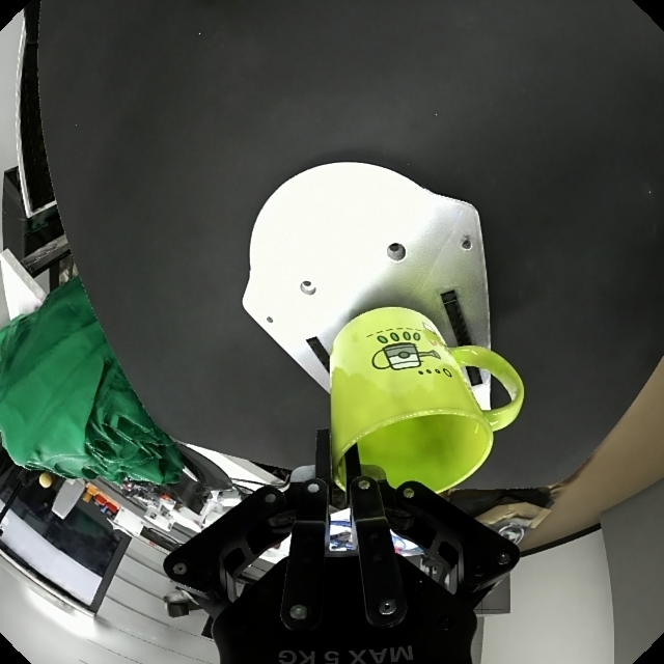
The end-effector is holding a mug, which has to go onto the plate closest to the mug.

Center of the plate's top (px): x=388, y=344
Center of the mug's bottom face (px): x=386, y=355
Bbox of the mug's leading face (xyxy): [330, 306, 439, 395]
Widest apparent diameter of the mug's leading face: 111 px
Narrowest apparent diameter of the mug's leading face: 87 px
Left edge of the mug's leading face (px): x=330, y=358
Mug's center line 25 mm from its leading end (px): x=392, y=377
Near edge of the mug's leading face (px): x=389, y=306
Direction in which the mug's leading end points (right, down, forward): [-0.03, -0.53, 0.85]
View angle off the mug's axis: 38 degrees
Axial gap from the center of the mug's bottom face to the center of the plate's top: 15.6 mm
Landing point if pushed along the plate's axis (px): x=387, y=342
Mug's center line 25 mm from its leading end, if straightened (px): x=384, y=379
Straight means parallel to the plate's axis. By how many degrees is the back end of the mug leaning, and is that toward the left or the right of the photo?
13°, toward the right.
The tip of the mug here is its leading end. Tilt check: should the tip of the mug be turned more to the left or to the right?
right
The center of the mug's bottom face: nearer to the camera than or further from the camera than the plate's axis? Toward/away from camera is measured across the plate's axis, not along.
Nearer
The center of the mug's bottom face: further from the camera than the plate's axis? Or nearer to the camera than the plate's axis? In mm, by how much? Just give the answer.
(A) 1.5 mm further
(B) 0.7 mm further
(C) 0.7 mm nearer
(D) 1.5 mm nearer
D
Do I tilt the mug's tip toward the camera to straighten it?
Yes.
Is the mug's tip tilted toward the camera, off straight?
No.
